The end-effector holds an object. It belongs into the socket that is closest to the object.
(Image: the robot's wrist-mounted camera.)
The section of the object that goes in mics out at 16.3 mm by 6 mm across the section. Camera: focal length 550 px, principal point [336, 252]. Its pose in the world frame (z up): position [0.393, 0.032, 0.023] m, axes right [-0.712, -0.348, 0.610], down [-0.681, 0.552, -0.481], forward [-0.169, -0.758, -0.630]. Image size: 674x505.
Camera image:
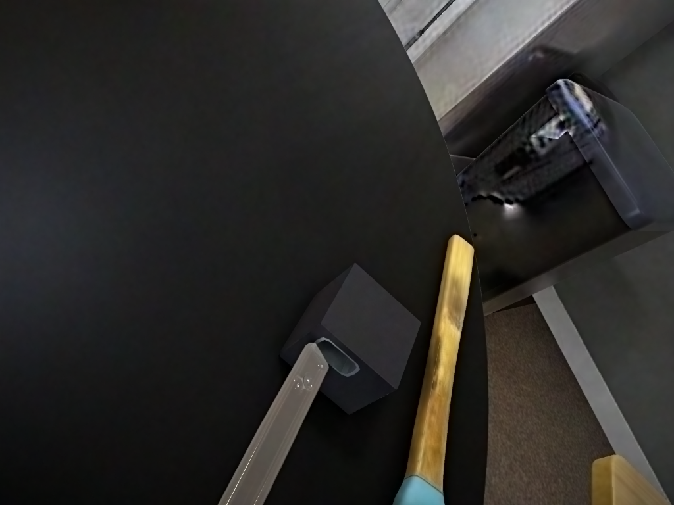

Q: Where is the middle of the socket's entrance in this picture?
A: [335, 357]
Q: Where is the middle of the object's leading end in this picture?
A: [318, 354]
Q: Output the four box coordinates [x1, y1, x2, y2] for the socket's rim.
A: [314, 340, 356, 374]
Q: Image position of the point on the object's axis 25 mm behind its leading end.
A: [299, 390]
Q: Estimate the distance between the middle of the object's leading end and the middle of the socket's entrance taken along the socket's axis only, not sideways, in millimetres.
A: 3
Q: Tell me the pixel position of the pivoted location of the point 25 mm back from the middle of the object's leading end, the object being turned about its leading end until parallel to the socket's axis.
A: [296, 394]
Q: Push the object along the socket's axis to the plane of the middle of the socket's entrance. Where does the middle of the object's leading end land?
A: [321, 349]
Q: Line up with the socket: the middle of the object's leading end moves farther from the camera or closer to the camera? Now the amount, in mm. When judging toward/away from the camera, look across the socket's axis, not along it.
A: 0 mm
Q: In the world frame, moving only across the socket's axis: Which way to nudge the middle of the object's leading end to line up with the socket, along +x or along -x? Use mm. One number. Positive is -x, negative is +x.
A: 7
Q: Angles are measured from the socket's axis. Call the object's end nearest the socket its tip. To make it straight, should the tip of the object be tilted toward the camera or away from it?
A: The tip should be tilted 7° toward the camera.
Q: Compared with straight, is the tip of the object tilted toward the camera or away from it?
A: The tip is tilted 7° away from the camera.
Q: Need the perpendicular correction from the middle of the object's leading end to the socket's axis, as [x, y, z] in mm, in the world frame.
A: [-7.1, 0.0, 2.7]
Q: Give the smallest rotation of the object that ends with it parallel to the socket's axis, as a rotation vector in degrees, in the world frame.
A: [-7, 0, 2]
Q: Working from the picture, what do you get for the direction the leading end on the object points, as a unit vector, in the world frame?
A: [-0.04, -0.99, -0.12]
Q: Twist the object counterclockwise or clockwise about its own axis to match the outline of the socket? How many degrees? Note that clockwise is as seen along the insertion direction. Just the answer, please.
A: 21 degrees counterclockwise
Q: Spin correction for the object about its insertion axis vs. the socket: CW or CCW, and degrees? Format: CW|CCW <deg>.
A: CCW 21
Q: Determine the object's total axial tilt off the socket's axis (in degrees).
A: 7
